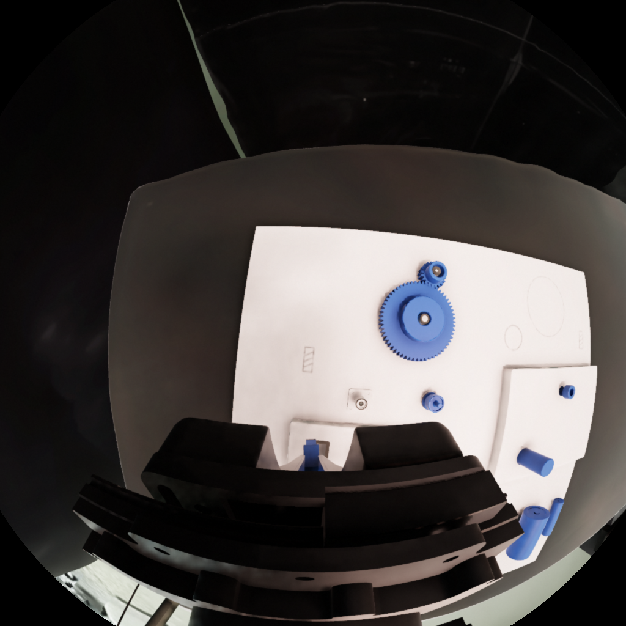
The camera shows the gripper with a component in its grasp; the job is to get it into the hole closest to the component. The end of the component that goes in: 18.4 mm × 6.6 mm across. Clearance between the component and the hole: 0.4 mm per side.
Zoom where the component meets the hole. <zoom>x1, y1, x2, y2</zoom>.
<zoom>270, 400, 370, 500</zoom>
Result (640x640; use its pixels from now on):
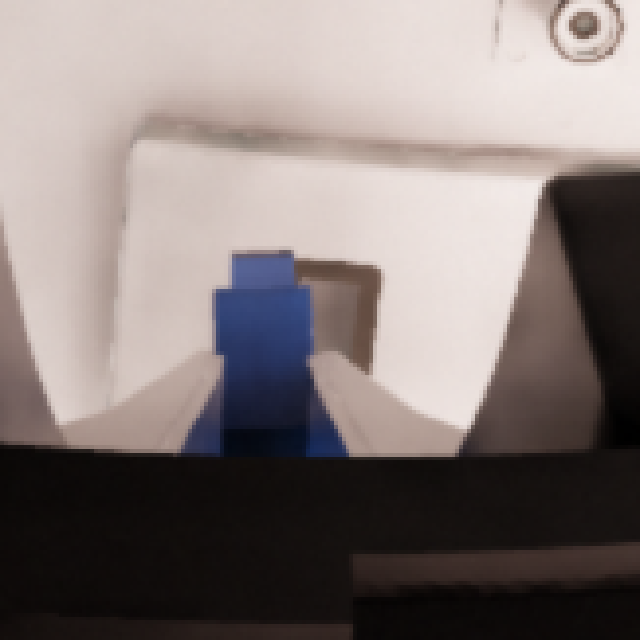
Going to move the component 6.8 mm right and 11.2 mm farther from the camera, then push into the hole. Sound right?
Not yet. Swing the component's tail end 7 degrees left and 11 degrees closer to the camera, pivoting on its leading end. Twist it 7 degrees clockwise, as seen from its tail end. Then make that move, and slide it straight in.
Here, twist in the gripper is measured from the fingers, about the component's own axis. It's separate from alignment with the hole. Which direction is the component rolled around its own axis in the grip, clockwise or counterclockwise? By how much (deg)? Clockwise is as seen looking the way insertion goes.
3 degrees counterclockwise
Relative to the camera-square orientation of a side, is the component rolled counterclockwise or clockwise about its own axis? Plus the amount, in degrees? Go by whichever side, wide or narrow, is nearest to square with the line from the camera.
2 degrees counterclockwise
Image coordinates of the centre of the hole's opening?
(320, 353)
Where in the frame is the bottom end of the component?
(265, 322)
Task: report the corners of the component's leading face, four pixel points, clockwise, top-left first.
(230, 251), (293, 249), (299, 388), (237, 390)
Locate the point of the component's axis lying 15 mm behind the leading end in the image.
(265, 401)
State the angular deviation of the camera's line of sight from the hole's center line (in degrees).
23
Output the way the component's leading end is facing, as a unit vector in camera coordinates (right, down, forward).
[-0.01, -0.04, 1.00]
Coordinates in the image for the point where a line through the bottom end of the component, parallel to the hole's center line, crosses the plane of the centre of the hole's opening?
(281, 260)
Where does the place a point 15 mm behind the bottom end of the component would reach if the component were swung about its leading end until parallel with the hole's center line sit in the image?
(251, 375)
